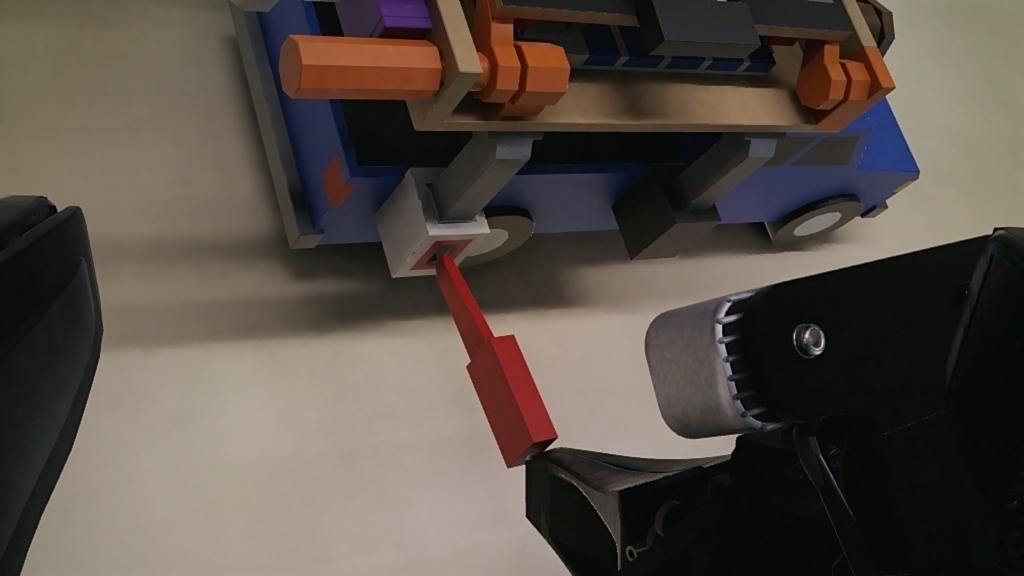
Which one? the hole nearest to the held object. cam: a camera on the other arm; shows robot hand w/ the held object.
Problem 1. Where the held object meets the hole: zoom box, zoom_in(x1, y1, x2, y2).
zoom_in(360, 220, 490, 350)
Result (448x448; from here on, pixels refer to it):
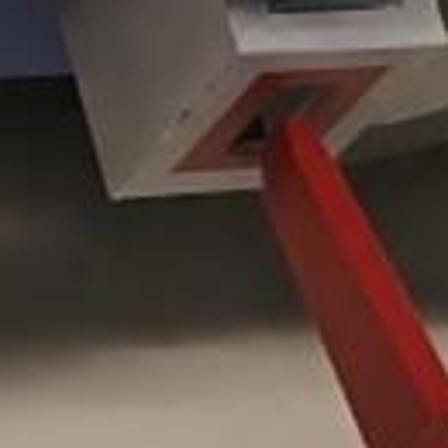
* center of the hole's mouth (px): [279, 119]
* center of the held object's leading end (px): [279, 132]
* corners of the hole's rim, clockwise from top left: [286, 87], [334, 85], [272, 150], [225, 152]
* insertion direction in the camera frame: [-0.27, -0.90, 0.33]
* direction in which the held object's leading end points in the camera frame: [-0.37, -0.84, 0.40]
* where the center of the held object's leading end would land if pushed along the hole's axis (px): [275, 119]
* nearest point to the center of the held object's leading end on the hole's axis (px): [283, 132]
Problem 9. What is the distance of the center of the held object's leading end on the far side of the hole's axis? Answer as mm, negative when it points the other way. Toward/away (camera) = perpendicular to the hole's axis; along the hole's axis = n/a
-0.2
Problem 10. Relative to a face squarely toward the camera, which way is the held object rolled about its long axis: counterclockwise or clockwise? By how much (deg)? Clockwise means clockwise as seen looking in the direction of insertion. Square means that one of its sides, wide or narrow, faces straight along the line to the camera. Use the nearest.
clockwise, 34.7 deg
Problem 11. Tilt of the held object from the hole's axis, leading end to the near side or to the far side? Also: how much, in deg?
far side, 4.4 deg
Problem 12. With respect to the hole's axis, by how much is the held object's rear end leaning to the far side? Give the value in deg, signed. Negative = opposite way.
-4.4
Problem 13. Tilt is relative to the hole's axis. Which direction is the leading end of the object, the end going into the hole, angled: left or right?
left
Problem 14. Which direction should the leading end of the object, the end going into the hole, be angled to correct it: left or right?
right
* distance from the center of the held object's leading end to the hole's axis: 0.4 mm
